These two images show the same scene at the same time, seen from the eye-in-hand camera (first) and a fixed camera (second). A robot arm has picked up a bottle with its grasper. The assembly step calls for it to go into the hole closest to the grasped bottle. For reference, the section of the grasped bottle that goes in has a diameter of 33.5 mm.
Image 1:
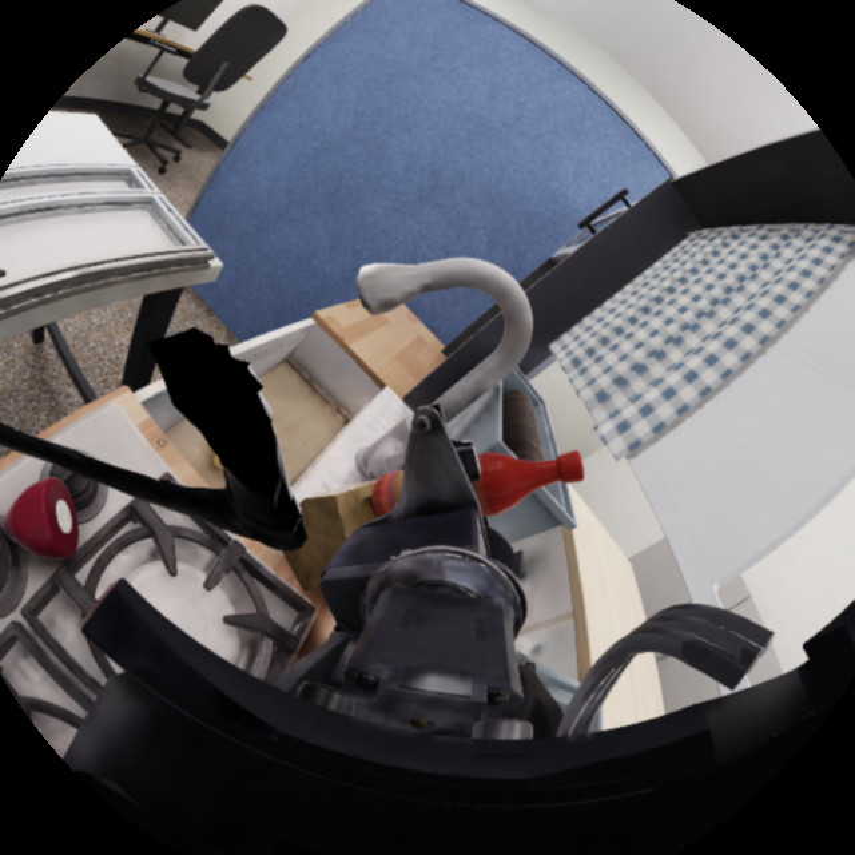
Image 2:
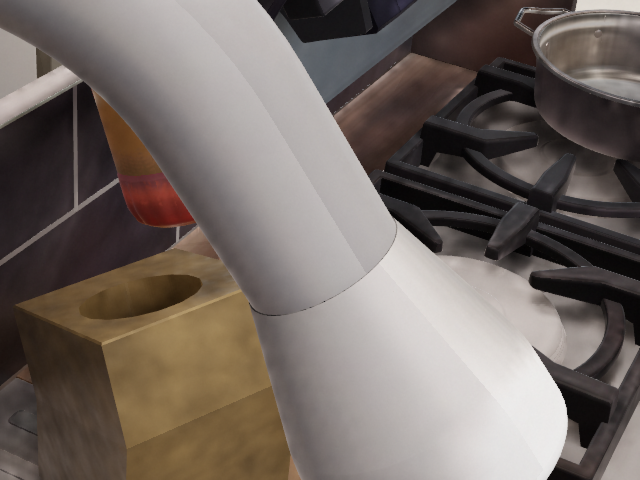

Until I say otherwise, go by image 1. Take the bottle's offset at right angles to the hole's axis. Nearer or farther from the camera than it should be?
nearer
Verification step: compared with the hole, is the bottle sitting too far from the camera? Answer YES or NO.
NO
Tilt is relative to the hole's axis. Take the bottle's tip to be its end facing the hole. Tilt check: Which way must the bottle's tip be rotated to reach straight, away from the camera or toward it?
The tip must be rotated 4.8° away from the camera.
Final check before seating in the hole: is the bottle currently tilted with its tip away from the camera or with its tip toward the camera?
It is tilted with its tip 4.8° toward the camera.
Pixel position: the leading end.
(383,501)
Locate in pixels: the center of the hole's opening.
(373,520)
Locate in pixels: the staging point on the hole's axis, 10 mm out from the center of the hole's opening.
(385,519)
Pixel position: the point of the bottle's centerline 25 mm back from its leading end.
(421,496)
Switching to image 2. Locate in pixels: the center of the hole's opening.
(140,296)
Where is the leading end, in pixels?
(194,210)
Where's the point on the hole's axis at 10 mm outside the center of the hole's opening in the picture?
(132,261)
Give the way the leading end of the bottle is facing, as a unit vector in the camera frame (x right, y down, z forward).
[0.24, 0.91, 0.32]
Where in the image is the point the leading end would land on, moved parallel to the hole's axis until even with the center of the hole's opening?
(211,287)
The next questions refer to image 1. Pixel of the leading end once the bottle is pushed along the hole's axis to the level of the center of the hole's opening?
(355,504)
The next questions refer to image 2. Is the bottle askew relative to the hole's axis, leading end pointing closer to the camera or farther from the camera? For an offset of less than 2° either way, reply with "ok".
Farther
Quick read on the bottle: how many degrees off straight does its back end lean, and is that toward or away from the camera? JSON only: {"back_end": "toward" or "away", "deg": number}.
{"back_end": "toward", "deg": 2.8}
